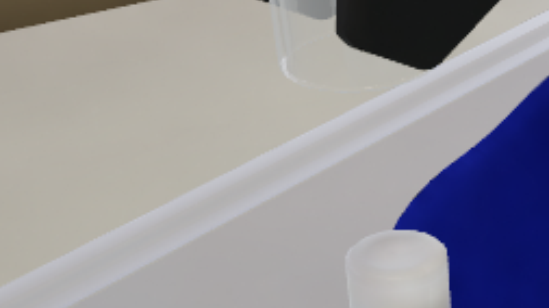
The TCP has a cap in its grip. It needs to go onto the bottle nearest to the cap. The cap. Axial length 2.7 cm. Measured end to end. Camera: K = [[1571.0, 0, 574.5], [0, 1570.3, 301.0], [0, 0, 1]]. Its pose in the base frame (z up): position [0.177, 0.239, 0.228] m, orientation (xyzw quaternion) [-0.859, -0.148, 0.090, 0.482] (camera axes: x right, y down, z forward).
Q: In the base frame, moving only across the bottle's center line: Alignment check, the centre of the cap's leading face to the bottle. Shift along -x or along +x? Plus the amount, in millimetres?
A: +x, 5.6 mm

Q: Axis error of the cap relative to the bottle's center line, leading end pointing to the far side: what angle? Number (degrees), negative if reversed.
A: 0

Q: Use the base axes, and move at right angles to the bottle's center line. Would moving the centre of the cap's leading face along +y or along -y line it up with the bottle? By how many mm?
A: -y, 5.9 mm

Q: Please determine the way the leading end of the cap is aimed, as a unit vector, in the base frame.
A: [0.02, 0.02, -1.00]

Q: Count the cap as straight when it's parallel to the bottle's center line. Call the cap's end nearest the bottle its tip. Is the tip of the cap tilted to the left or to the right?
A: The tip is tilted to the right.

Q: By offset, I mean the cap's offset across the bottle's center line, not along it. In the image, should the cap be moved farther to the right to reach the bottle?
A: Yes

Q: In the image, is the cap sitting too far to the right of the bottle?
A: No

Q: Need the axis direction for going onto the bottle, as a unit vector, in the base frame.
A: [0.00, 0.00, -1.00]

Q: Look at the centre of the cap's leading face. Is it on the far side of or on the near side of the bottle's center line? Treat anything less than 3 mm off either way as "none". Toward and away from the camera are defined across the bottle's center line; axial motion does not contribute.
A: far side
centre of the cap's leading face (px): (363, 59)
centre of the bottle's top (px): (396, 251)
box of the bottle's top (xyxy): [344, 226, 447, 277]
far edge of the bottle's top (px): (393, 227)
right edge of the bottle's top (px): (447, 247)
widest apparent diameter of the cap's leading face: 167 px
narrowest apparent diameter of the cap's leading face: 64 px
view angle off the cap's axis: 68°
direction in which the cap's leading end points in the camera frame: [0.04, 0.85, 0.53]
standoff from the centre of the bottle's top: 24.2 mm
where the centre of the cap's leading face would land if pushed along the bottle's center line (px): (378, 224)
